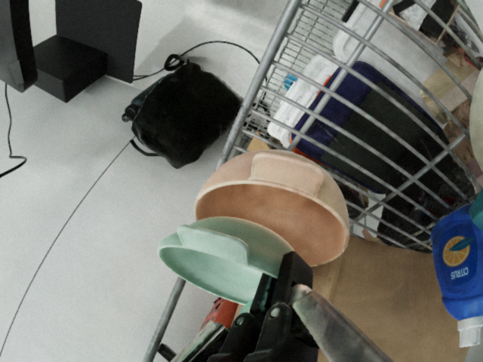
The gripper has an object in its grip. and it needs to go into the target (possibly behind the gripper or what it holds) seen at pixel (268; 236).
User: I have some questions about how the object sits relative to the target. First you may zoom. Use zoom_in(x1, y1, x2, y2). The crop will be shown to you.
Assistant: zoom_in(140, 72, 430, 362)
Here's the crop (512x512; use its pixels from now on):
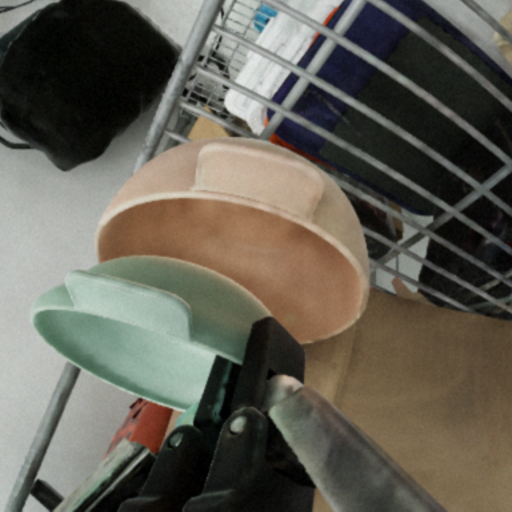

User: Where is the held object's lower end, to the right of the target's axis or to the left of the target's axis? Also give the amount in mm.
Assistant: left, 15.3 mm

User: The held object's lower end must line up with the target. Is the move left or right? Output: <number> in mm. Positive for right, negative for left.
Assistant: +15.3

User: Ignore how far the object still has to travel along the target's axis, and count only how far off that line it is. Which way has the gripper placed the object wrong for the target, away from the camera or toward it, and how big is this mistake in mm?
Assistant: Away from the camera, 18.2 mm.

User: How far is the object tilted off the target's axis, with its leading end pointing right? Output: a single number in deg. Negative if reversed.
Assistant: +1.1

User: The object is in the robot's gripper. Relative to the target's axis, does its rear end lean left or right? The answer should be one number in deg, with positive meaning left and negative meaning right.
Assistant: +1.1

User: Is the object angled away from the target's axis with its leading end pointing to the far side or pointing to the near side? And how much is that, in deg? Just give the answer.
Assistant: far side, 0.4 deg

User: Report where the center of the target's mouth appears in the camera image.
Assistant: (225, 290)

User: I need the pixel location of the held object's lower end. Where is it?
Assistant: (185, 303)

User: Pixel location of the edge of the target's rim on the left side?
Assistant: (99, 251)

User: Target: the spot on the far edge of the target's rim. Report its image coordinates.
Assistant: (207, 335)

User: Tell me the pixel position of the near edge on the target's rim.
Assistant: (256, 209)

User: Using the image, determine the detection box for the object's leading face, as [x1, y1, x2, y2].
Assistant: [106, 252, 270, 341]

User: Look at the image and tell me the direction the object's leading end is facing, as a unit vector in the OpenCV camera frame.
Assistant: [0.31, -0.72, 0.63]

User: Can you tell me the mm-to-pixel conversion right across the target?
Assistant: 2.3

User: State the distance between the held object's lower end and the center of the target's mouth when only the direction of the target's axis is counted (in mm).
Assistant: 3.1 mm

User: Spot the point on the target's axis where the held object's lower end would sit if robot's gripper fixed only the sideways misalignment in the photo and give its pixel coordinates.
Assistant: (224, 296)

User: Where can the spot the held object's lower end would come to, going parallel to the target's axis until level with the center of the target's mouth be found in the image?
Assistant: (187, 298)
